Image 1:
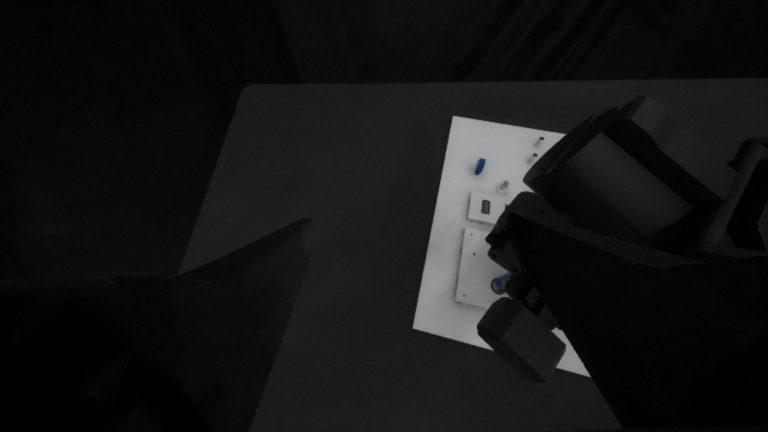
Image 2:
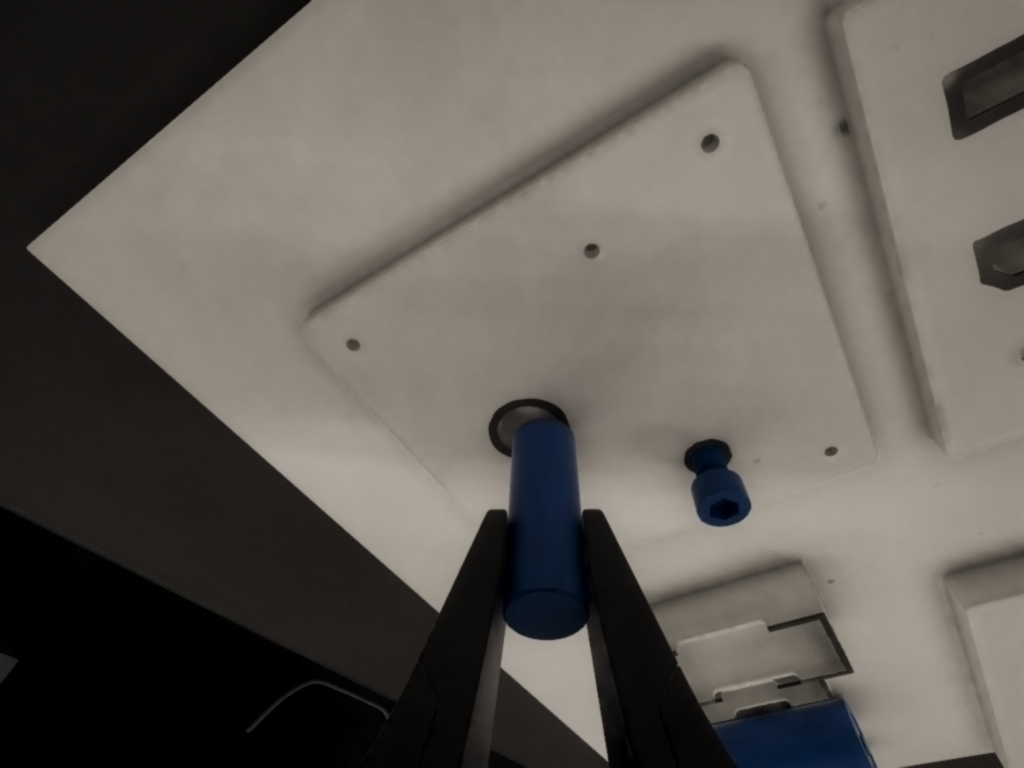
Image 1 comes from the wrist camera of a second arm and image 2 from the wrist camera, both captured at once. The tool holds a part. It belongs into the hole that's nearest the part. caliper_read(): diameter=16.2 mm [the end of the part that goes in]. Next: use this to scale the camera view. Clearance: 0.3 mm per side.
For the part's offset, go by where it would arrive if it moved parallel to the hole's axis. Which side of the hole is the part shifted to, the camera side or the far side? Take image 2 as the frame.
The camera side, 1.7 mm.
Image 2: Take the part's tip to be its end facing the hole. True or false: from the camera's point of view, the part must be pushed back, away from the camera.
True
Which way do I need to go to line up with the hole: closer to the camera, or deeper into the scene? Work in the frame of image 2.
Deeper into the scene.
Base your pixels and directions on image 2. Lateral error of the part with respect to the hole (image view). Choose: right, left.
Right
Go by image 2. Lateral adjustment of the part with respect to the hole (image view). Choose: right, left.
Left
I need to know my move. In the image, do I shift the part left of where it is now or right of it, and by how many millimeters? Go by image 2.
Left of it, 3.9 mm
